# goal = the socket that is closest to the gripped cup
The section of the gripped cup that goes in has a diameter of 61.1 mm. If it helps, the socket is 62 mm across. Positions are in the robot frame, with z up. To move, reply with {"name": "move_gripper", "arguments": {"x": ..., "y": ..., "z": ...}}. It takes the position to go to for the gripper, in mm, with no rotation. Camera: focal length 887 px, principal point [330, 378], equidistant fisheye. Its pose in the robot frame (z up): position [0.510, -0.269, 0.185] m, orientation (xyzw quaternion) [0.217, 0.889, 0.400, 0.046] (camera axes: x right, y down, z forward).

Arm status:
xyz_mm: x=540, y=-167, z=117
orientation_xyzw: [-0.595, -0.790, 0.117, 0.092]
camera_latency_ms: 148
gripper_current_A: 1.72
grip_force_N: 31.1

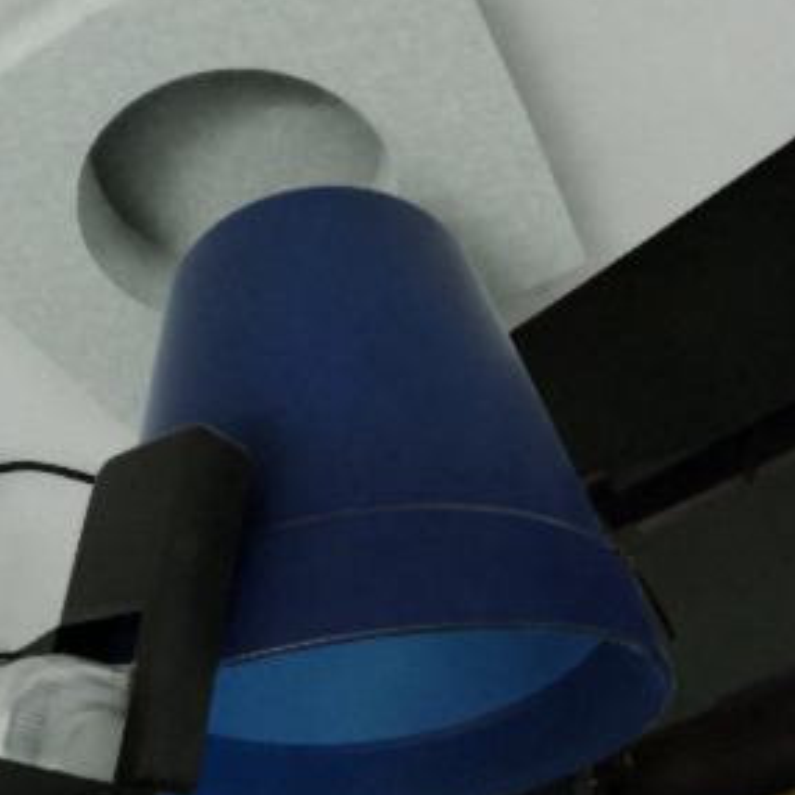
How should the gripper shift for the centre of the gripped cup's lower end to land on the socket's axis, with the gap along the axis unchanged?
{"name": "move_gripper", "arguments": {"x": 549, "y": -182, "z": 117}}
